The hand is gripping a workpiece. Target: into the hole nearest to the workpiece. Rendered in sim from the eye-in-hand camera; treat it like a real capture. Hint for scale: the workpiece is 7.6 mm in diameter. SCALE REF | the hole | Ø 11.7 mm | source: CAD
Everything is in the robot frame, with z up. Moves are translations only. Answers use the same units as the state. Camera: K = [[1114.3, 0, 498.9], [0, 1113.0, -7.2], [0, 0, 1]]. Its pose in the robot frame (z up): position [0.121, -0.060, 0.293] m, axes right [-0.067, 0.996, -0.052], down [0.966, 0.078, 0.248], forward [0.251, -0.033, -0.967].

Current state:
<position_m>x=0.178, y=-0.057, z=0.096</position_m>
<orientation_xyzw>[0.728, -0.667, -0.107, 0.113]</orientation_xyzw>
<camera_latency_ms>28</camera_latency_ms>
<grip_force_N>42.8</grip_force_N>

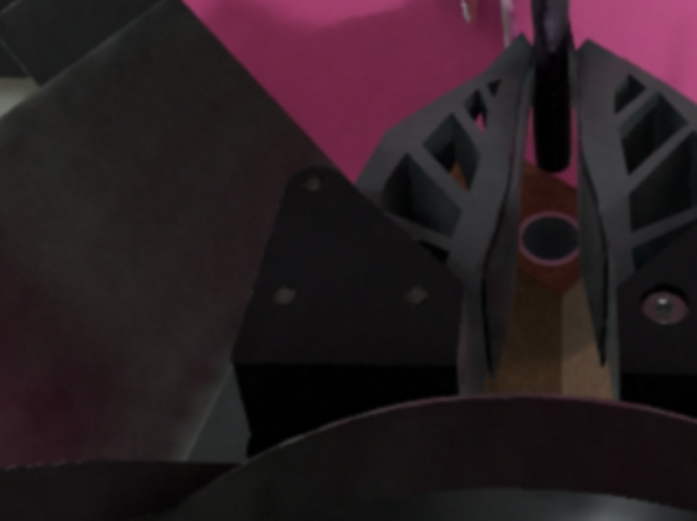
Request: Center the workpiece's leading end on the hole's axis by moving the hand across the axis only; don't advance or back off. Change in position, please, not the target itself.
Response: x=-0.001, y=-0.001, z=-0.001
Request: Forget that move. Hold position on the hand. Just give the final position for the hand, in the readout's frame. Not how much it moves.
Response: x=0.178, y=-0.057, z=0.096
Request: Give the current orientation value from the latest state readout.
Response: [0.728, -0.667, -0.107, 0.113]
